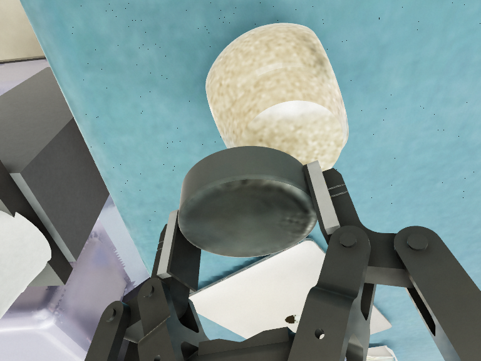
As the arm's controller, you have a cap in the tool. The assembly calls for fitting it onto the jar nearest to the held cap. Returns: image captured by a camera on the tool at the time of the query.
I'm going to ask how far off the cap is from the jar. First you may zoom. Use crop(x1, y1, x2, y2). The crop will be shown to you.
crop(100, 30, 390, 320)
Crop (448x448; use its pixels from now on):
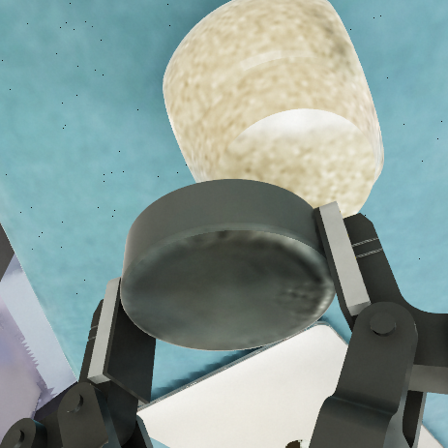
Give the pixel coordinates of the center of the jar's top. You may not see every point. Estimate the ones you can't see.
(294, 185)
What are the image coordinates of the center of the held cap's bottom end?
(225, 253)
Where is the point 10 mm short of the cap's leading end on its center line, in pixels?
(227, 277)
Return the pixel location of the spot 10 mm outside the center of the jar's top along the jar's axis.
(299, 202)
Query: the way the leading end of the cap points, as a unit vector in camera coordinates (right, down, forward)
[-0.05, -0.74, 0.67]
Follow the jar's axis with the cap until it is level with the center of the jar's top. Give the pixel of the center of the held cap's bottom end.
(223, 224)
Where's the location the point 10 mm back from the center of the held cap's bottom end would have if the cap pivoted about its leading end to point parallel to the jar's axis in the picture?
(227, 274)
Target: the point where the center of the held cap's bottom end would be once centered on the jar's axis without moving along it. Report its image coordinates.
(303, 213)
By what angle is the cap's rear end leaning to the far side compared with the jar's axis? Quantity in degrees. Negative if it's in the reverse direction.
9
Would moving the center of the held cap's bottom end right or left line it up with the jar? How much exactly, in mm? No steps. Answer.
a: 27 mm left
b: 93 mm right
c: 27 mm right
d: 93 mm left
c
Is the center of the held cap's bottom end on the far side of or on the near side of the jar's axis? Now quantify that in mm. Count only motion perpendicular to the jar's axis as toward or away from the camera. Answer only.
11 mm to the far side
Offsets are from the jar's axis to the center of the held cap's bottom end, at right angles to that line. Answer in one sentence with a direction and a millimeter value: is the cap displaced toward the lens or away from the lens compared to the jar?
It is displaced 11 mm away from the lens.
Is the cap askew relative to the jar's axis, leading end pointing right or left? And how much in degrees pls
1° right
